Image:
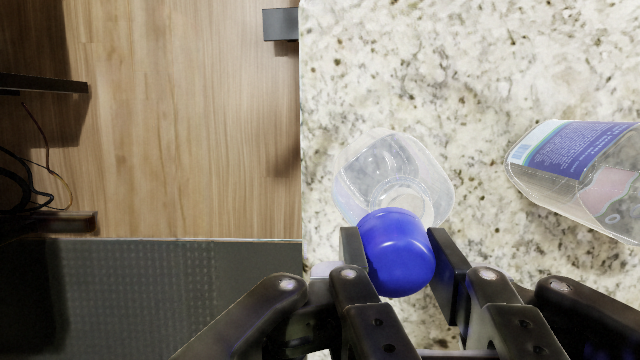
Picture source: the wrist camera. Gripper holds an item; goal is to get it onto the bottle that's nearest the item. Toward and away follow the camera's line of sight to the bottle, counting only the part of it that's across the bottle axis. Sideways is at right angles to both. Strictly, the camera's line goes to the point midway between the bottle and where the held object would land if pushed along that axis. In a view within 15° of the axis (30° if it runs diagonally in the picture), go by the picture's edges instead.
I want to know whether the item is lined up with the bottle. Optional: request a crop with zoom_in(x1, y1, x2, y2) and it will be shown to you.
zoom_in(300, 140, 470, 310)
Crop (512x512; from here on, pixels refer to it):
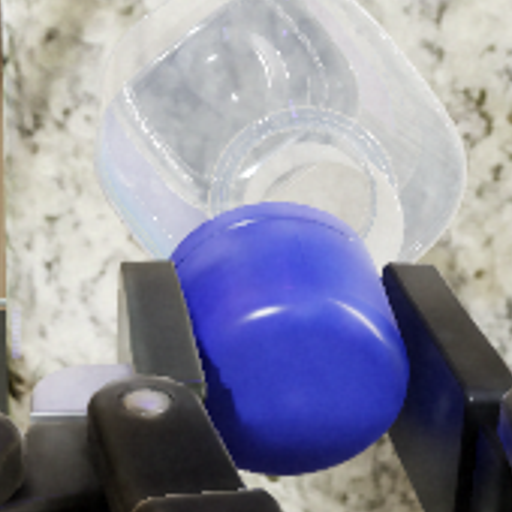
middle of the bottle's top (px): [322, 228]
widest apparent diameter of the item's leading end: 220 px
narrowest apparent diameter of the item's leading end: 174 px
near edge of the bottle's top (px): [286, 158]
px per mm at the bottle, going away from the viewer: 6.2
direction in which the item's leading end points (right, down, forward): [-0.01, -0.48, 0.87]
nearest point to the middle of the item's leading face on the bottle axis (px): [348, 267]
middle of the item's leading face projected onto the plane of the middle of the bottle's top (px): [250, 250]
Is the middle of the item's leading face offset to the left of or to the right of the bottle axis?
left
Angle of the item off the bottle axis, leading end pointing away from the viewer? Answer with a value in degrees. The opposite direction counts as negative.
-19
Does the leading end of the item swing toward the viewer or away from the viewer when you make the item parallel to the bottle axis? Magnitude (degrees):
away, 19 deg
